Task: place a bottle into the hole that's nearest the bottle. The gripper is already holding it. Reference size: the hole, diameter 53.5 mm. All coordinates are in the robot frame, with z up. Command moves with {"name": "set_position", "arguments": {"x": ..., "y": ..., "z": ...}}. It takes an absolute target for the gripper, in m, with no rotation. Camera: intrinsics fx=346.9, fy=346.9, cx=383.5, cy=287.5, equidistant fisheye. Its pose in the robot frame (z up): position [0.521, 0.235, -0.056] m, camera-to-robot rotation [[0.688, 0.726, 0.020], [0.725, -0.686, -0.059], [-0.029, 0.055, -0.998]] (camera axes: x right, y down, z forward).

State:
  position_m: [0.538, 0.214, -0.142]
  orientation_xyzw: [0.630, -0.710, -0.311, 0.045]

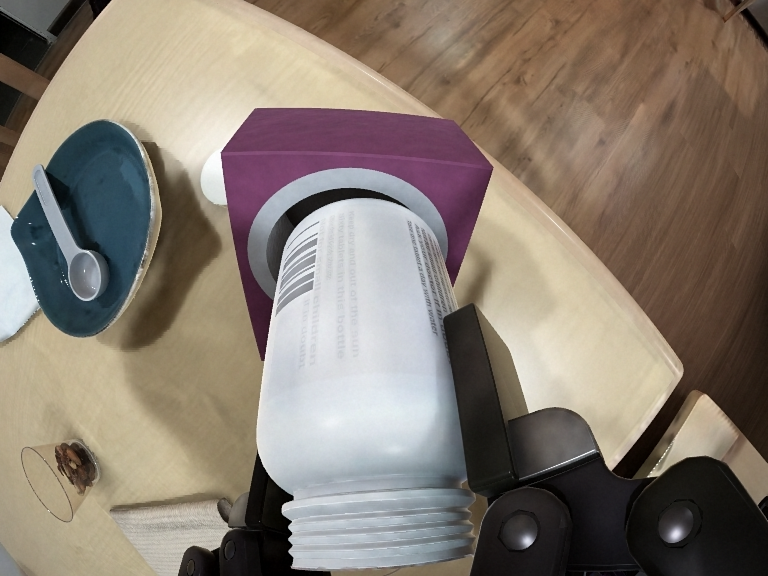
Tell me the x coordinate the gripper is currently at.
0.538 m

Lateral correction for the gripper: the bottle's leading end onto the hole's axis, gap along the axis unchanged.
{"name": "set_position", "arguments": {"x": 0.535, "y": 0.211, "z": -0.141}}

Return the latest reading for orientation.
[0.630, -0.710, -0.311, 0.045]

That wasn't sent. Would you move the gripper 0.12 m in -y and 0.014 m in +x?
{"name": "set_position", "arguments": {"x": 0.552, "y": 0.094, "z": -0.142}}
